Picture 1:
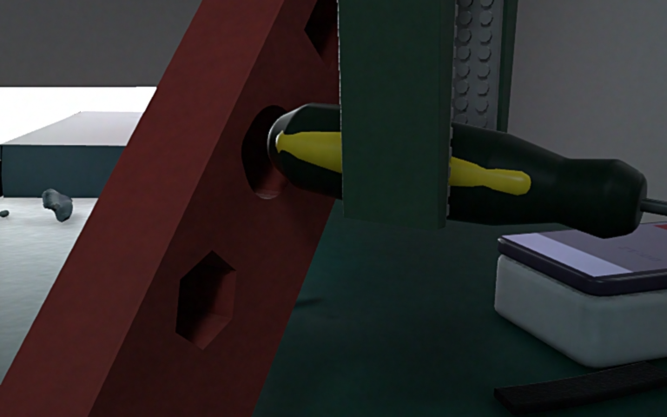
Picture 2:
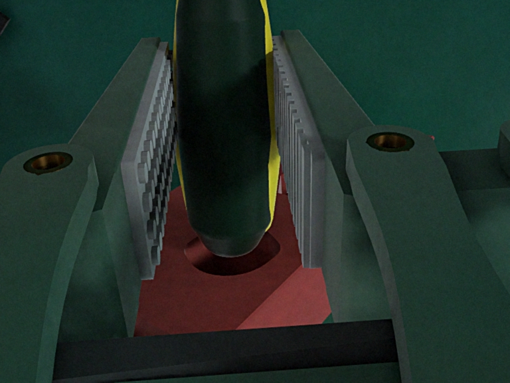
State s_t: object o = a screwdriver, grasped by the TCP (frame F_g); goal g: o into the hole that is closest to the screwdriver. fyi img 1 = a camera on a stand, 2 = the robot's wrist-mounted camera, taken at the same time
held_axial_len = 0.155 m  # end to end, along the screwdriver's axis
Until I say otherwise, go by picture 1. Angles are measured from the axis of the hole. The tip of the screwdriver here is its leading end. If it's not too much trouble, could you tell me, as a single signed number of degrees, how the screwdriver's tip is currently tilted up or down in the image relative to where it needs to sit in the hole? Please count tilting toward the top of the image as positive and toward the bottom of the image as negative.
+3°
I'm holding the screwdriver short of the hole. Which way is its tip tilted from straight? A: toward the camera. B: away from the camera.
B
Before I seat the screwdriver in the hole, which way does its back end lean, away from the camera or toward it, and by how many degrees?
Toward the camera, by 3 degrees.
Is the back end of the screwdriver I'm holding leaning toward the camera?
Yes.
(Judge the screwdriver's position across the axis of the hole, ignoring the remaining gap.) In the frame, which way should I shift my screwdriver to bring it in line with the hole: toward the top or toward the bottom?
bottom
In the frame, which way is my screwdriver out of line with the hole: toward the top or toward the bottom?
top
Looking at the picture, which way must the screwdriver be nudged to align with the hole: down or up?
Down
